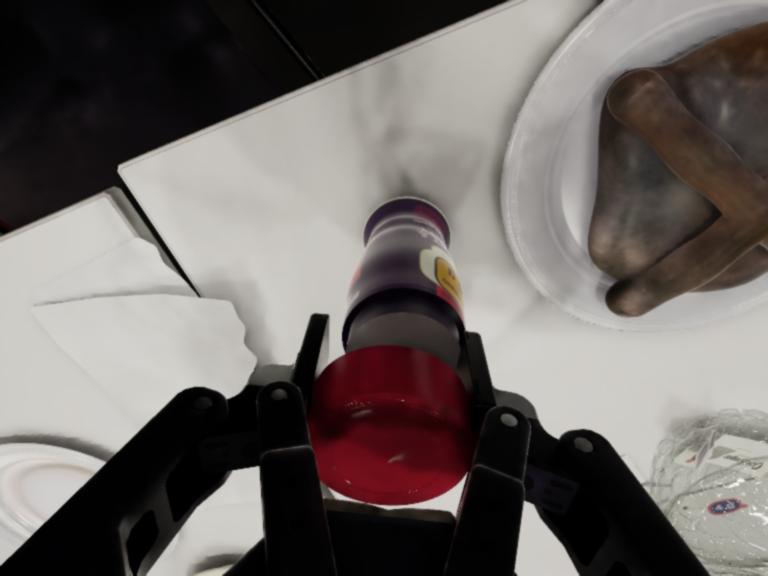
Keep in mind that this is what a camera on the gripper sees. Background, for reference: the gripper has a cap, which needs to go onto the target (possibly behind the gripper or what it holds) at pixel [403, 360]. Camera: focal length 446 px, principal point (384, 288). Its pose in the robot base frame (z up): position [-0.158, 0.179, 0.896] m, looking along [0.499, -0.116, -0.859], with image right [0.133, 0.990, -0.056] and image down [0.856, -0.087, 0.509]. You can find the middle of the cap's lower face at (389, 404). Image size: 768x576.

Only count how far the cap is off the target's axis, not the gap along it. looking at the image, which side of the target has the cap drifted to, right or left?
left
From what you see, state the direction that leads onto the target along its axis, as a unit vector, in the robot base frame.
[0.00, 0.00, -1.00]
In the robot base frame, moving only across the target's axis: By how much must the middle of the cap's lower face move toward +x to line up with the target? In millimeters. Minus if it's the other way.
-2
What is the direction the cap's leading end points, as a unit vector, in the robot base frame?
[-0.03, 0.00, -1.00]
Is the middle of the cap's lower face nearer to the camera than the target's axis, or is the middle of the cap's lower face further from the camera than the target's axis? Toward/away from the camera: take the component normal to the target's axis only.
further
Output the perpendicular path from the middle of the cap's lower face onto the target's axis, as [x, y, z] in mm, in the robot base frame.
[-1.9, 4.2, 0.0]
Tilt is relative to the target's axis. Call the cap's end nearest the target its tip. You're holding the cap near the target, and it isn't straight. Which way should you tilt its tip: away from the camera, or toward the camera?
away
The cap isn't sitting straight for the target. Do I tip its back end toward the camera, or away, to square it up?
Toward
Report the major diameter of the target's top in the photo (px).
115 px
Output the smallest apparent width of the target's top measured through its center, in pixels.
89 px
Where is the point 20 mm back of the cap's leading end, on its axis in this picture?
(387, 456)
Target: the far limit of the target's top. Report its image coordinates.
(400, 403)
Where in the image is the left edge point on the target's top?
(344, 357)
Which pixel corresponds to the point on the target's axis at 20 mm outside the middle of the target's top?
(401, 401)
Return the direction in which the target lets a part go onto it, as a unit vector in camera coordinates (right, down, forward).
[0.06, -0.51, 0.86]
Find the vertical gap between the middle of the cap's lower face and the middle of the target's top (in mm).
19 mm
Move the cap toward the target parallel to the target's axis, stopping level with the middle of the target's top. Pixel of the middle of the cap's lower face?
(392, 365)
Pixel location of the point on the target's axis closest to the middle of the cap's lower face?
(401, 399)
